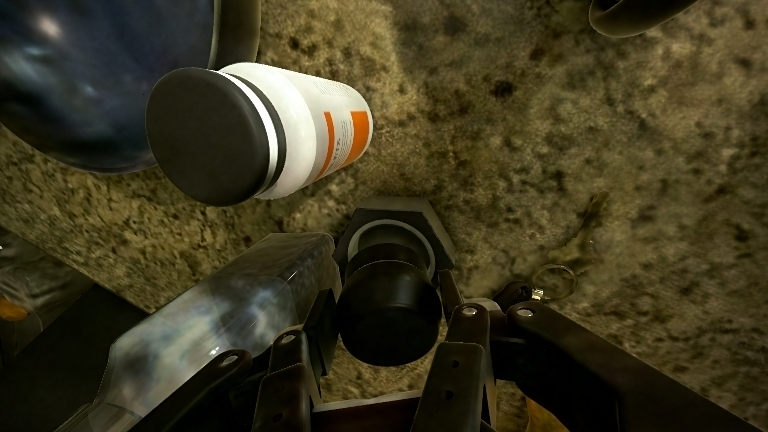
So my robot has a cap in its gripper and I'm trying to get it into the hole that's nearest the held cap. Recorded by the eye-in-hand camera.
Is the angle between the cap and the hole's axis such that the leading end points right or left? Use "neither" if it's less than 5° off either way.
Left

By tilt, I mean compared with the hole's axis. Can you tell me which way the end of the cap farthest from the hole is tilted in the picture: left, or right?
Right

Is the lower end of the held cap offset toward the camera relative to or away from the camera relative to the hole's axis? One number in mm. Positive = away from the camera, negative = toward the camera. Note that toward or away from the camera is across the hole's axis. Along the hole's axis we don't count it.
3

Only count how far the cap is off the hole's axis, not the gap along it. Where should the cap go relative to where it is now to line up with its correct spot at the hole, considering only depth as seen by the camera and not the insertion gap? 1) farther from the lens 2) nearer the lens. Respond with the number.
2

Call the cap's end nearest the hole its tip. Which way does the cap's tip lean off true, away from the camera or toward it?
Toward

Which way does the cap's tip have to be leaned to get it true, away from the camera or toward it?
Away
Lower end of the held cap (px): (386, 276)
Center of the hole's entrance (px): (389, 261)
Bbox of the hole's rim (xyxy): [352, 223, 430, 295]
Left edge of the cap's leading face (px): (346, 267)
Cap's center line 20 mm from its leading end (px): (388, 302)
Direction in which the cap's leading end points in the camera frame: [-0.04, -0.50, 0.86]
